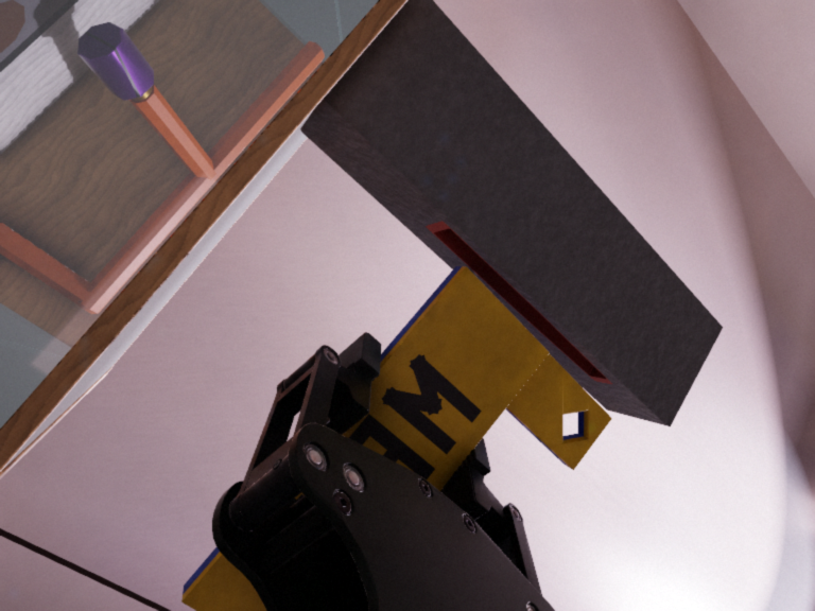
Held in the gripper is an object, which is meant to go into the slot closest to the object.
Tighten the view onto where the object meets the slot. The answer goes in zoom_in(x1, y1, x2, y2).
zoom_in(330, 140, 740, 550)
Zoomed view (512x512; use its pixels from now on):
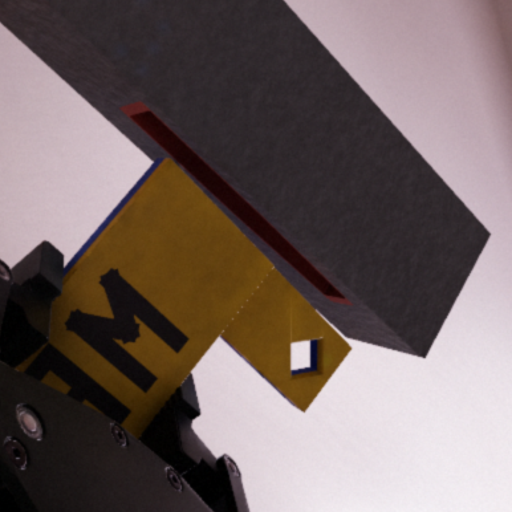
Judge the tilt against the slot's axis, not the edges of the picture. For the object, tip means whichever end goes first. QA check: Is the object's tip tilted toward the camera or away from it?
The tip is tilted 3.4° toward the camera.
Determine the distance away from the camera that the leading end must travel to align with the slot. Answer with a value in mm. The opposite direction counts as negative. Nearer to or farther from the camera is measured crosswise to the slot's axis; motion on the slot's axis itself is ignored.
3.0
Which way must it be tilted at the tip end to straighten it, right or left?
left
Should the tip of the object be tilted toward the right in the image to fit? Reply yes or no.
no
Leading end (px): (261, 258)
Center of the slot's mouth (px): (244, 211)
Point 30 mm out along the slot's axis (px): (189, 296)
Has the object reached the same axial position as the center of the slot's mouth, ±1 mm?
No
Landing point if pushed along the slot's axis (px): (279, 228)
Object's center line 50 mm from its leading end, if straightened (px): (164, 412)
